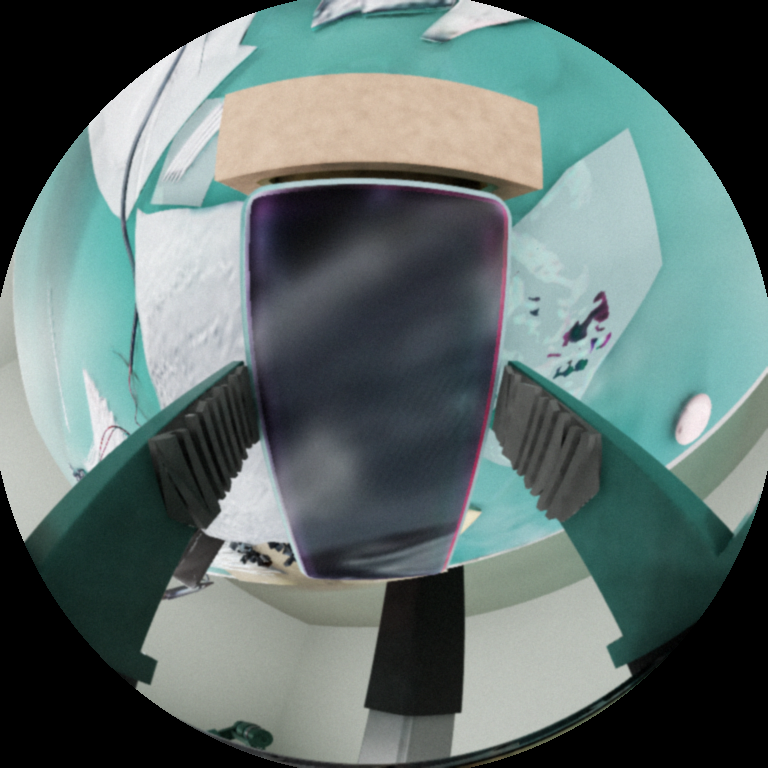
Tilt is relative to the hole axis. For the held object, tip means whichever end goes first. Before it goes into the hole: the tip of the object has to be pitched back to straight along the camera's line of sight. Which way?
Toward the lens

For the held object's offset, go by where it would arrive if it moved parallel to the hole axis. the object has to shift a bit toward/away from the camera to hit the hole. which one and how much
away, 21.3 mm
